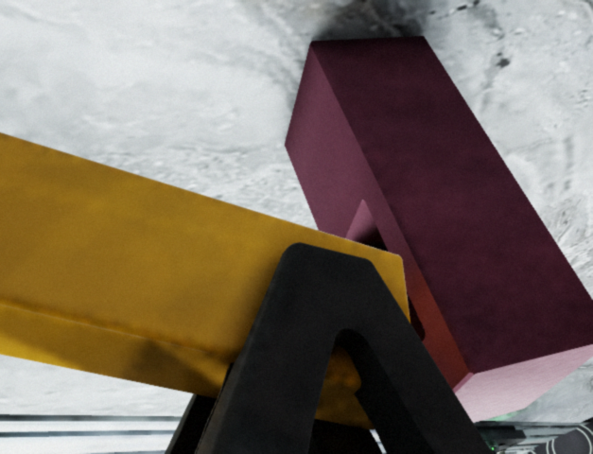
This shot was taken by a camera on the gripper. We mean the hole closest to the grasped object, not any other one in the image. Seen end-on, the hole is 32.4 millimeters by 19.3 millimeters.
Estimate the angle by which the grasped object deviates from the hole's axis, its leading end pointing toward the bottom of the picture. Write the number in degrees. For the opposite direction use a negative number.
23.4
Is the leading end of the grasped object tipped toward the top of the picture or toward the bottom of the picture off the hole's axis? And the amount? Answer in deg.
23.4 deg down
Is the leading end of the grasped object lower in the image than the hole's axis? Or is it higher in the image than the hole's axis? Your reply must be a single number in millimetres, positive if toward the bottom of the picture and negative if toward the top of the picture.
10
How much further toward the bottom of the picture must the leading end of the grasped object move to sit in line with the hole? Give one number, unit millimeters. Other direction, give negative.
-10
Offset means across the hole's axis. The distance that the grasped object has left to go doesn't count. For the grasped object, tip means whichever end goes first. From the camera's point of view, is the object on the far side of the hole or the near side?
The near side
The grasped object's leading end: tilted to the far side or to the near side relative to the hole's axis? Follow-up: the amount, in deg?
5.6 deg to the far side
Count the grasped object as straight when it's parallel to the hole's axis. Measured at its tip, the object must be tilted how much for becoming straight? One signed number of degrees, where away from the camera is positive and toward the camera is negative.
-5.6°
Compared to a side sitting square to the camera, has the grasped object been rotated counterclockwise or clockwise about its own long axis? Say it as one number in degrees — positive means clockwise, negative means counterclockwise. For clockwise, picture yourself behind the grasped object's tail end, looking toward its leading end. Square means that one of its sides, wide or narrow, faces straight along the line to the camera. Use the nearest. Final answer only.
-34.8
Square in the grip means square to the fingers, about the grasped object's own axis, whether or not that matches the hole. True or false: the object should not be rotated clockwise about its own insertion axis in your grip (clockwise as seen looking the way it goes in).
False
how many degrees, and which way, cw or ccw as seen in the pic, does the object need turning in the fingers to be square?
1.9° cw
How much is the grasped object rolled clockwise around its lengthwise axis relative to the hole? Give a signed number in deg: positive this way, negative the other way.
-1.0
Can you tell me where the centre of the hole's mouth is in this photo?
[378, 286]
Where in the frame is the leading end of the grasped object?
[389, 340]
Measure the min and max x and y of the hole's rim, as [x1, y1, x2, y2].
[340, 197, 427, 377]
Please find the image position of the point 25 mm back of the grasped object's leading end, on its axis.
[256, 306]
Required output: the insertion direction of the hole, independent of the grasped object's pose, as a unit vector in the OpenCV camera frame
[0.94, -0.14, 0.32]
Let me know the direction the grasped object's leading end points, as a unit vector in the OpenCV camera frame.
[0.91, 0.28, 0.31]
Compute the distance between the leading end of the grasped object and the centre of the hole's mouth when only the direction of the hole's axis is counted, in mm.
9
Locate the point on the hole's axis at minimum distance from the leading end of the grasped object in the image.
[340, 293]
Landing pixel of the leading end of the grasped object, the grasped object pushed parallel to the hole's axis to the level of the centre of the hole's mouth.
[432, 331]
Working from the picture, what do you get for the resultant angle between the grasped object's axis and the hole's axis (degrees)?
24.0
